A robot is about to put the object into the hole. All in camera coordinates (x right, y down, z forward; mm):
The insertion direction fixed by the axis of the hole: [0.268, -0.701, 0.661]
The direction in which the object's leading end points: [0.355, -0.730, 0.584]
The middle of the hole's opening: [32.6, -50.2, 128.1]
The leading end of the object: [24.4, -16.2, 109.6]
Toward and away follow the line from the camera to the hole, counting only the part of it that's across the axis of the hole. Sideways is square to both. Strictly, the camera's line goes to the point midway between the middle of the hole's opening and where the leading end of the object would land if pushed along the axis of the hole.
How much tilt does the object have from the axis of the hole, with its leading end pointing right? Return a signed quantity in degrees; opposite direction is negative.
5.2

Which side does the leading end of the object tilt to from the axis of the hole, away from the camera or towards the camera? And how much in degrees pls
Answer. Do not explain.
Towards, 4.5°

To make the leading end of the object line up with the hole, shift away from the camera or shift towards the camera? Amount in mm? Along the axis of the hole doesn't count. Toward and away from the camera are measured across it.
Towards, 10 mm

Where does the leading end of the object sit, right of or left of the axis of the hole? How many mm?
Right, 2 mm
